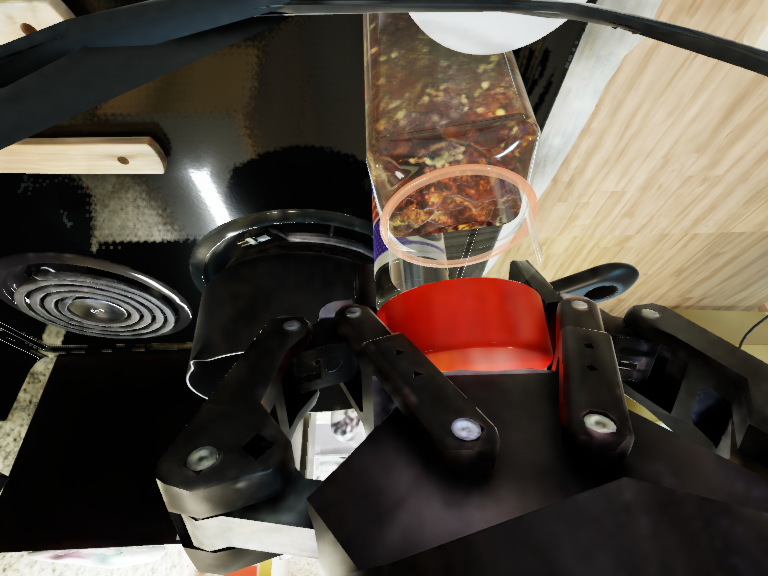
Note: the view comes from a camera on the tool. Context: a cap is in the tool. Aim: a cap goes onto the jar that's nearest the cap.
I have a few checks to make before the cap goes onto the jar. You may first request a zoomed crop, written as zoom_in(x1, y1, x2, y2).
zoom_in(270, 50, 590, 370)
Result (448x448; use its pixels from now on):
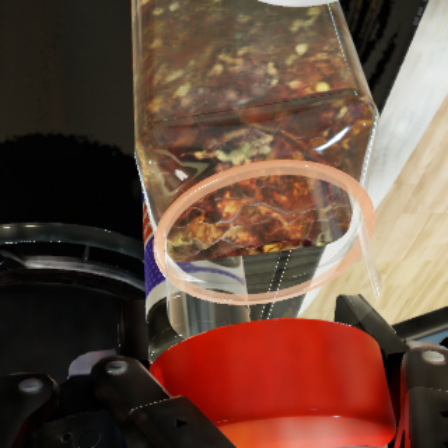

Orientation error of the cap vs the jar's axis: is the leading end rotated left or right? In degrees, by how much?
0°

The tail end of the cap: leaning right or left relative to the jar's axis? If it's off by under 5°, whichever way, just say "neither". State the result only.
neither

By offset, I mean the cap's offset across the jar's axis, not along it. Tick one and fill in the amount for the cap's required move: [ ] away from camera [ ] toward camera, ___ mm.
Toward camera, 10.1 mm

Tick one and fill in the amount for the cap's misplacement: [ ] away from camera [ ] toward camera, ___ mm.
Away from camera, 10.1 mm

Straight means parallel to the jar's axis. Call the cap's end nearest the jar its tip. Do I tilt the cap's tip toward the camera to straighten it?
No.

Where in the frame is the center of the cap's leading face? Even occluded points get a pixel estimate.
(260, 370)

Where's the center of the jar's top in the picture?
(262, 247)

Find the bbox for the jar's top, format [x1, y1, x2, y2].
[153, 166, 375, 306]

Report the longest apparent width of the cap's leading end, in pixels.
233

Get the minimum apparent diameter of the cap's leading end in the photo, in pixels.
87

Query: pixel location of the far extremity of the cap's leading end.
(267, 406)

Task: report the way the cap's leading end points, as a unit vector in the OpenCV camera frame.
[-0.04, -0.89, 0.44]

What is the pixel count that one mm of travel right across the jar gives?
4.0

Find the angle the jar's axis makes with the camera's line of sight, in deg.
53

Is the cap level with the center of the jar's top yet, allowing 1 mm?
no

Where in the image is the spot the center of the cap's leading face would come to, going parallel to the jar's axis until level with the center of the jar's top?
(247, 273)
